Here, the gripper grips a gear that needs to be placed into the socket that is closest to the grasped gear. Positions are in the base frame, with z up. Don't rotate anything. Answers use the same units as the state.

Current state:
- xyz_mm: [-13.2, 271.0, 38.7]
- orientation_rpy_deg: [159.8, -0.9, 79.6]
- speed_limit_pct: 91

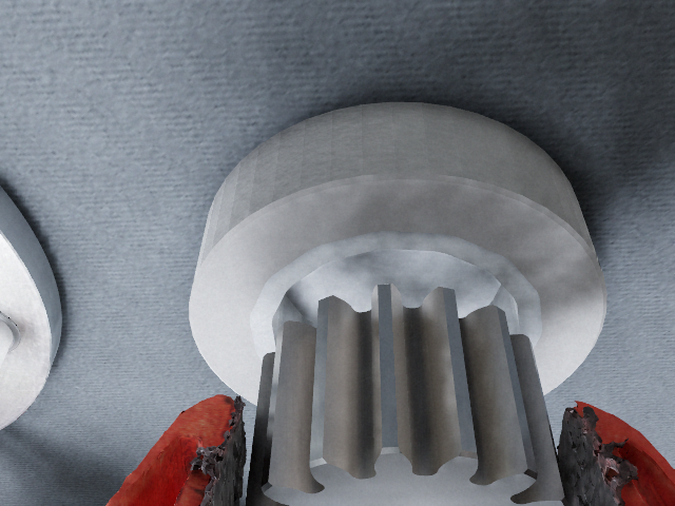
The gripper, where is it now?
[-13.2, 271.0, 38.7]

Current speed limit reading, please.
91%

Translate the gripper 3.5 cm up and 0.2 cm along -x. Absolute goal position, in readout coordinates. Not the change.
[-15.2, 271.0, 73.7]
